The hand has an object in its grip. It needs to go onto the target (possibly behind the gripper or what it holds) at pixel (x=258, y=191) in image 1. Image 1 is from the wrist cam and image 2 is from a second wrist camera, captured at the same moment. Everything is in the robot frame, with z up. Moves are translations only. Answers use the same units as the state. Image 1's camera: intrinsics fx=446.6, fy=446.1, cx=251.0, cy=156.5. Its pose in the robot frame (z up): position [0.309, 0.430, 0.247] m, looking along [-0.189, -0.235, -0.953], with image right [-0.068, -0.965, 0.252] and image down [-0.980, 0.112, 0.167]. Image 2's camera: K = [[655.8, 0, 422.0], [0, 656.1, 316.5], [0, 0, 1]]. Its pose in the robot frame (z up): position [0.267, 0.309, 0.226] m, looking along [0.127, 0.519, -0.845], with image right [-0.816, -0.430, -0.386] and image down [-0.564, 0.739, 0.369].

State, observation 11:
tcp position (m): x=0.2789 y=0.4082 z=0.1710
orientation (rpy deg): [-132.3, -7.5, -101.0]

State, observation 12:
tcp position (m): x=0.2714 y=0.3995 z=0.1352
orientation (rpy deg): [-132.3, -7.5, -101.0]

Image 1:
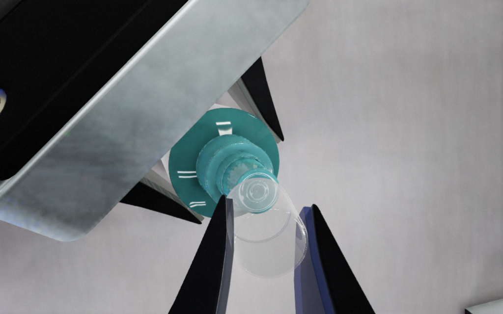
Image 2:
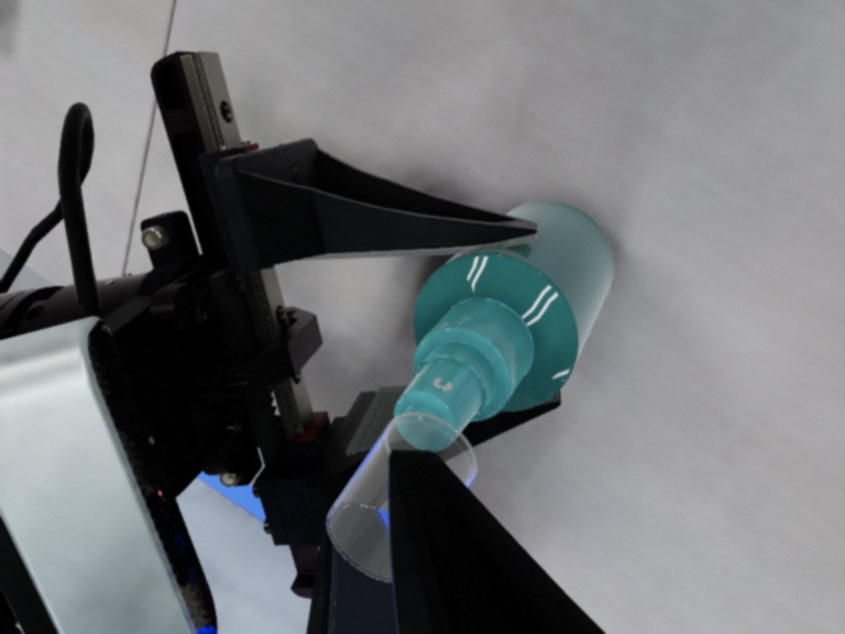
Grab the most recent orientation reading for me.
[-132.3, -7.5, -101.0]

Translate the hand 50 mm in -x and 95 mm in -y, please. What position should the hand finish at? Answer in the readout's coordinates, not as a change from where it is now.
x=0.2214 y=0.3045 z=0.1352
